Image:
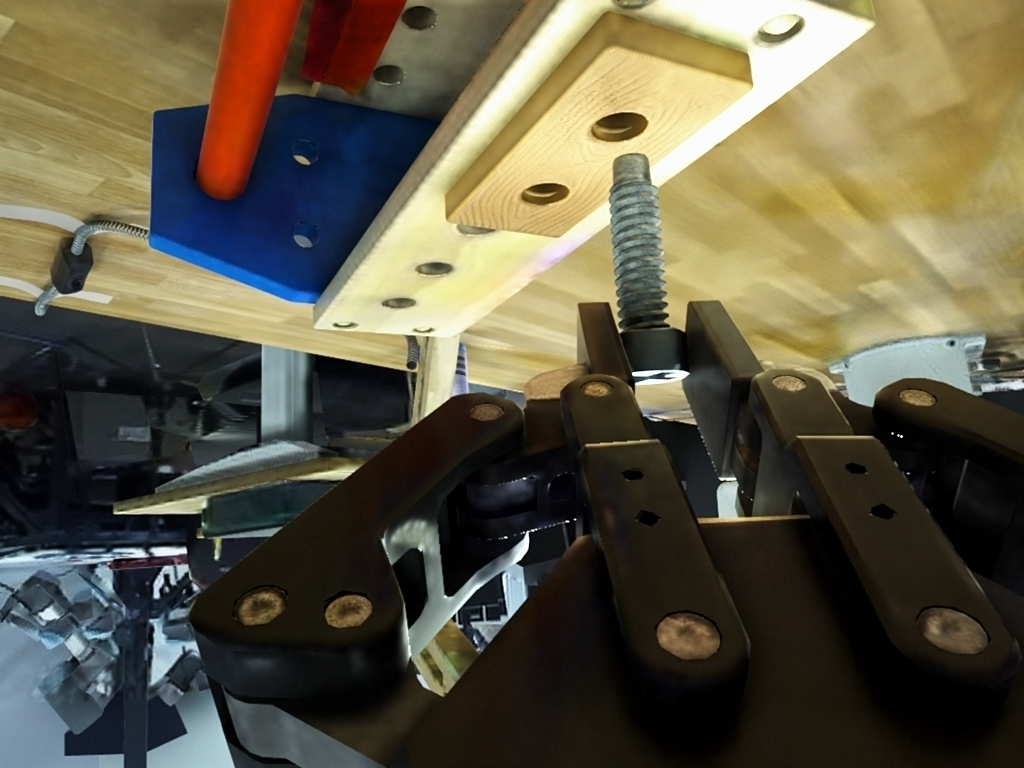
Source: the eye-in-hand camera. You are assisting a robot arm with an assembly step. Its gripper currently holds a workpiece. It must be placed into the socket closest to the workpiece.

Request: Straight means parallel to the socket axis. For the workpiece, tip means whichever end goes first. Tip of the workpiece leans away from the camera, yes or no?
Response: No

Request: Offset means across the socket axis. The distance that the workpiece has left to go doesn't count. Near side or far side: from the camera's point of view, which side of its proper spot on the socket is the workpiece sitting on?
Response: Near side

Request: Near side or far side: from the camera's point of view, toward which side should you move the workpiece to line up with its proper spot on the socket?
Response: Far side

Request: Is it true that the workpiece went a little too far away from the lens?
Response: No

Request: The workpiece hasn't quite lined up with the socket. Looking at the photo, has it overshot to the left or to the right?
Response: It has overshot to the right.

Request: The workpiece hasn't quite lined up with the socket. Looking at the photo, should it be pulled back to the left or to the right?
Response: It should be pulled back to the left.

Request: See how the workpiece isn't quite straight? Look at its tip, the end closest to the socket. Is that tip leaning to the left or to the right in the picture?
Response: Right
